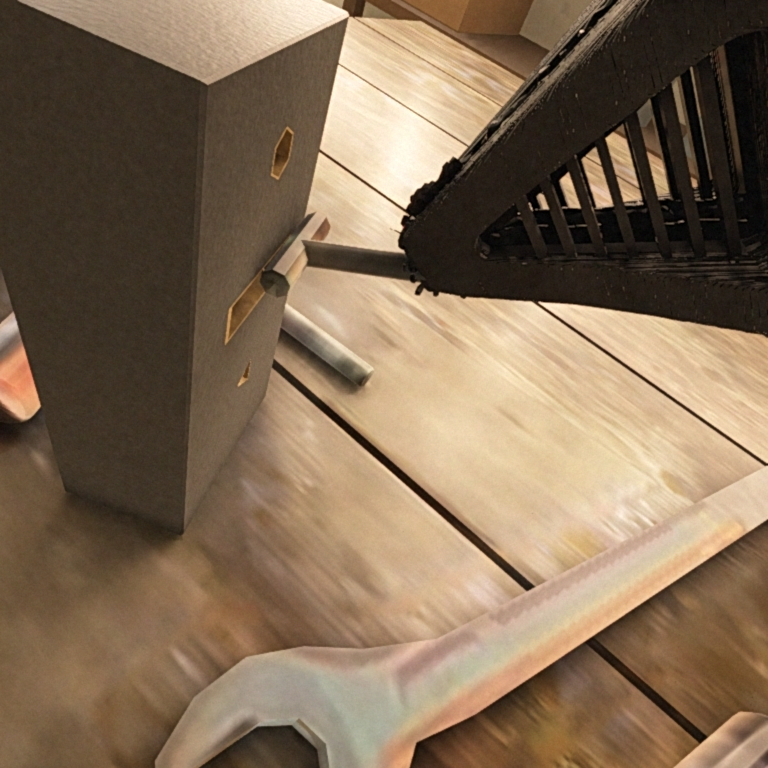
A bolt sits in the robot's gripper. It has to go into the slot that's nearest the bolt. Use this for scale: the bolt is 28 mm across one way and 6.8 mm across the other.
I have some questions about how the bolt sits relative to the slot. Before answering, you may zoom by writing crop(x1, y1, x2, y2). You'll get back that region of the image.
crop(180, 120, 450, 390)
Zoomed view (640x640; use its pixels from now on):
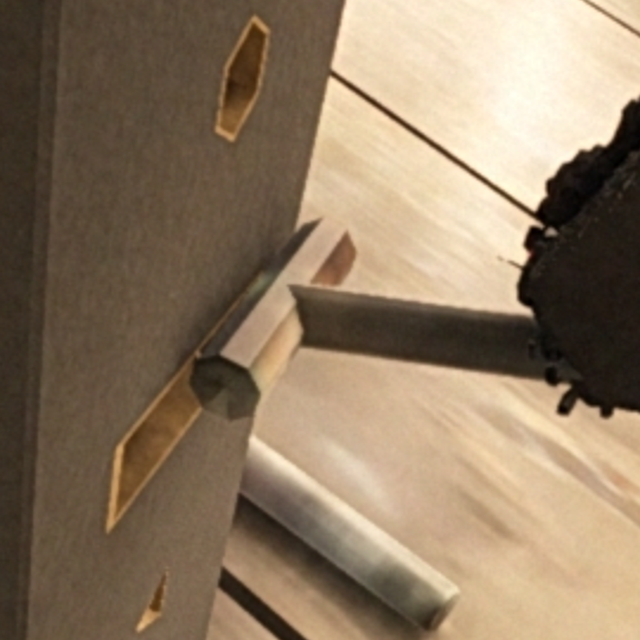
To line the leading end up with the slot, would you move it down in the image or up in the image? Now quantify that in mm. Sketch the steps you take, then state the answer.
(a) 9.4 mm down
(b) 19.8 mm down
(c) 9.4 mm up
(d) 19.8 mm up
Leading end at [246, 307], slot at [190, 391]
Gap along the axis ≈ 1.5 mm
Pushed straight in, it lands at [231, 301]
Its miss has a component of 99.2 px up in the image
Scale that way ≈ 10.55 px/mm
Offset = 99.2 / 10.55 = 9.4 mm
Answer: a
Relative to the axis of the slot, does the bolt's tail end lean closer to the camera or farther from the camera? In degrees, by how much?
10° closer
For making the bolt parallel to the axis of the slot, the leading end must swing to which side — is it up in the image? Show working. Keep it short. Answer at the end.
Leading end at [246, 307]
20 mm back along its center line: [448, 335]
If it were straight, that would be at [438, 389]
The difference has a component of 50.5 px up in the image
At about 10.65 px/mm, that's 50.5 / 10.65 = 4.7 mm
Its tail end leans asin(4.7 / 20) = 14° that way, so its leading end points down in the image
Answer: Yes
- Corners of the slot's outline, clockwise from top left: [258, 278], [243, 351], [113, 521], [123, 443]
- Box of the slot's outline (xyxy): [113, 278, 258, 521]
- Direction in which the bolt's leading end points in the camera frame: [-0.97, -0.17, 0.14]
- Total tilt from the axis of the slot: 17°
